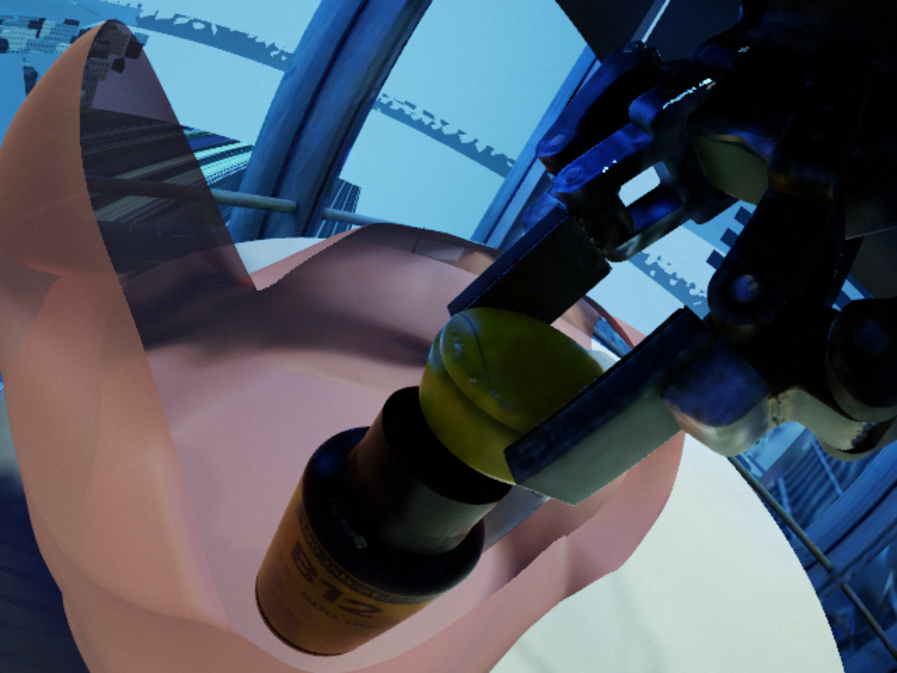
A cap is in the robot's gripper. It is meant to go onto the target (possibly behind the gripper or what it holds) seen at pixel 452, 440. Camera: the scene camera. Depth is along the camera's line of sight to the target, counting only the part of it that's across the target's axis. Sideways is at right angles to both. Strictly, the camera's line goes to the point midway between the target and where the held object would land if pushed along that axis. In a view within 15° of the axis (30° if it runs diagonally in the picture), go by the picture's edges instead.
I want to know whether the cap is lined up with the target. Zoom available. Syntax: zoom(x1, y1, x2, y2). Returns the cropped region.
zoom(250, 240, 610, 600)
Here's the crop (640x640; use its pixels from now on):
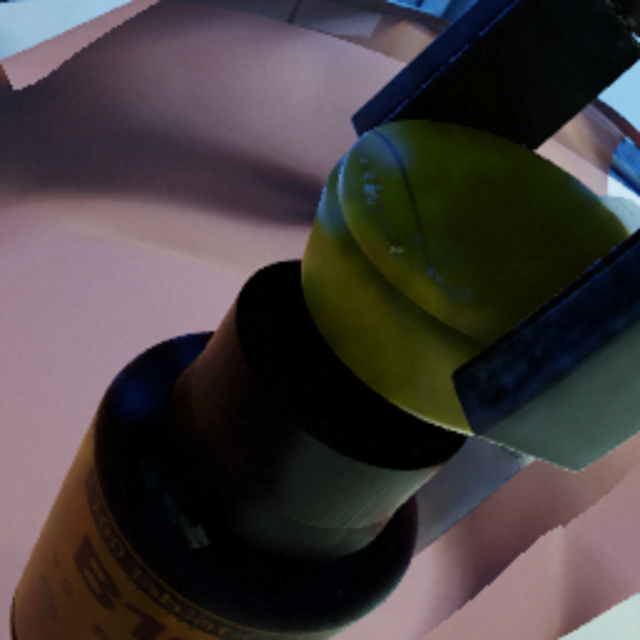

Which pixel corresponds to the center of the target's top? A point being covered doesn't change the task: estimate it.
x=361, y=355

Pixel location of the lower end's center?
x=458, y=304

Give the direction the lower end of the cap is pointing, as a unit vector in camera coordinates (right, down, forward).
[-0.32, 0.80, 0.51]

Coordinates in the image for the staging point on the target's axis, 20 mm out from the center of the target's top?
x=458, y=231

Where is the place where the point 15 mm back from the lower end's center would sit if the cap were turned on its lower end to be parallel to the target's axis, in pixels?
x=531, y=214

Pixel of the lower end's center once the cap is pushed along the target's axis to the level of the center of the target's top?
x=424, y=345

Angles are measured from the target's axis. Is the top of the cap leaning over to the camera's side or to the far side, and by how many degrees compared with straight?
To the camera's side, 9 degrees.

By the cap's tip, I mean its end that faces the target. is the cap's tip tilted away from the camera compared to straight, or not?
yes

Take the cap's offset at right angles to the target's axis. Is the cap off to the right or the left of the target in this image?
The right

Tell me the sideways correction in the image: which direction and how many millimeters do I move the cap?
Left, 5.1 mm

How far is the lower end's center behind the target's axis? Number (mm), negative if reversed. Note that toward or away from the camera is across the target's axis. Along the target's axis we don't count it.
+10.3

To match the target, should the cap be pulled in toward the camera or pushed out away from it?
Pulled in

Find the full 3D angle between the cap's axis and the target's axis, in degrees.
12°
